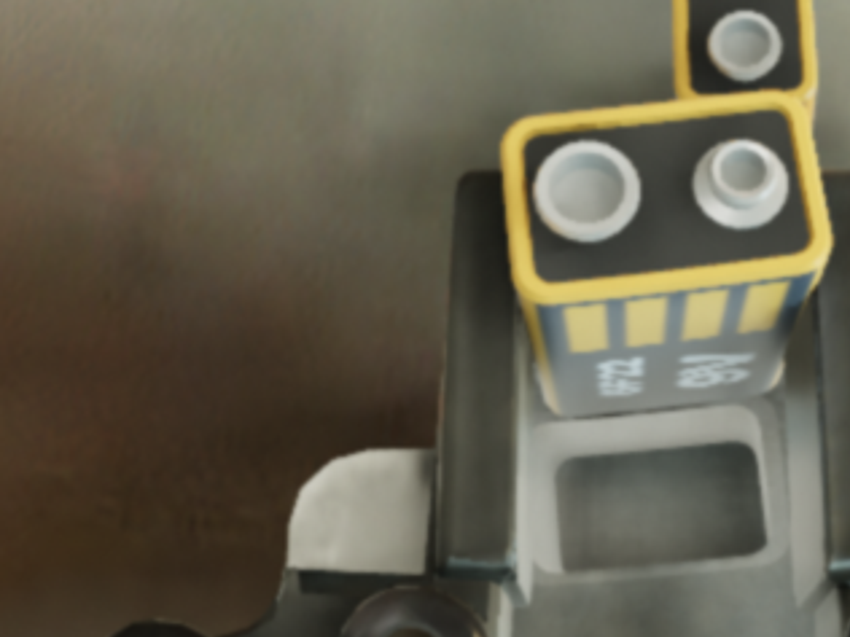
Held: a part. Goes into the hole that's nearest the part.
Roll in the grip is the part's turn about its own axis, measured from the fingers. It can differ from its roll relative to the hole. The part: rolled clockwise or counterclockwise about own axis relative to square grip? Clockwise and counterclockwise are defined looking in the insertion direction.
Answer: counterclockwise

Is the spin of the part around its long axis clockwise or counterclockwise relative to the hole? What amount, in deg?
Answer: 2° counterclockwise

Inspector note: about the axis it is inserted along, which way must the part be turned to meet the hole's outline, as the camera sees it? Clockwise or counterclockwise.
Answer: clockwise

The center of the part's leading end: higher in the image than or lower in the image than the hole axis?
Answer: higher

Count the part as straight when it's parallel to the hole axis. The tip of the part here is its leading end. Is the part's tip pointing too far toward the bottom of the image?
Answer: Yes

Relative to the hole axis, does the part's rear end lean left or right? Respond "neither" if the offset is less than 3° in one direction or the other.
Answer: right

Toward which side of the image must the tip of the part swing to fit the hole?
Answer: Right

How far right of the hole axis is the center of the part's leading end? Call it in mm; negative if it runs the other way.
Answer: 2

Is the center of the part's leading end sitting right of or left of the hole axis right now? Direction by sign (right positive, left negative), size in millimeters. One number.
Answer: 2

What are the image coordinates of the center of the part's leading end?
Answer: (656, 336)

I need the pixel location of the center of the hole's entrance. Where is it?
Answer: (645, 489)

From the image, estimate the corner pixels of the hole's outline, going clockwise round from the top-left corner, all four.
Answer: (521, 424), (757, 401), (774, 552), (531, 575)

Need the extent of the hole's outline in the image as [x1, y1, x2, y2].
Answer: [521, 401, 774, 575]

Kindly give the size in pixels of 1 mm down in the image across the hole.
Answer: 8.5

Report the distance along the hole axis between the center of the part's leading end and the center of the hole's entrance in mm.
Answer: Can't tell exactly from nearly end-on: about 1 to 18 mm. A look from the side would settle it.

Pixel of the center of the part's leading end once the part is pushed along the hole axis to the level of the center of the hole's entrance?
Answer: (659, 350)
